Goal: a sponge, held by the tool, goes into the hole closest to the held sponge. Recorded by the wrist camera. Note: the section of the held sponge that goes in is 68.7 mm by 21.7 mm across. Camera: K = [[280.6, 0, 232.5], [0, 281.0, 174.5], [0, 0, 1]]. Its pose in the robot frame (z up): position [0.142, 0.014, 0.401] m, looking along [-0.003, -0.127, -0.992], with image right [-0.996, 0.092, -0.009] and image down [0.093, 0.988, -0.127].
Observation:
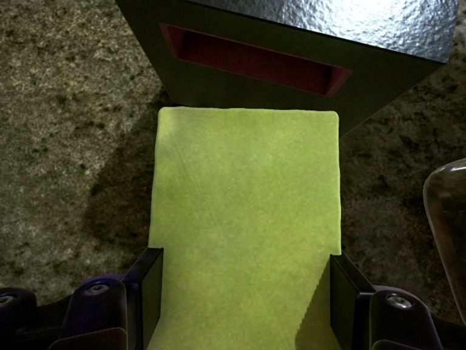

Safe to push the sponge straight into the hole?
No. Tilt the sponge's rear end 13 degrees to the left, pivoting on its leading end. Shift the sponge 4 mm to the left. Then push it straight in.
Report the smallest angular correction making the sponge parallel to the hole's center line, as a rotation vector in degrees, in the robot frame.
[-1, 0, -13]
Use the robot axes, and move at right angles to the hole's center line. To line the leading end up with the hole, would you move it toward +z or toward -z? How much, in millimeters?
0 mm
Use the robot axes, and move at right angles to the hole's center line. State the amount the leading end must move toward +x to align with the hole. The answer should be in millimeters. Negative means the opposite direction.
4
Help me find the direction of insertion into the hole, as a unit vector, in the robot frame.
[-0.35, -0.94, 0.00]
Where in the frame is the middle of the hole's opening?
(252, 63)
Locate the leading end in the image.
(247, 116)
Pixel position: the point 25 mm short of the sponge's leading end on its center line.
(245, 176)
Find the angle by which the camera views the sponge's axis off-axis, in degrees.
70
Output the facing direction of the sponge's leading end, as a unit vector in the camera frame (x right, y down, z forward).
[0.04, -0.99, 0.15]
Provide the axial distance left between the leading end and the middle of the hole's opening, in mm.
23
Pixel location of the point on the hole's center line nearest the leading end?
(238, 114)
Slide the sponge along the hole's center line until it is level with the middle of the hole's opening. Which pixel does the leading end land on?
(261, 65)
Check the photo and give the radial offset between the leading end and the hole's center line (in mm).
4
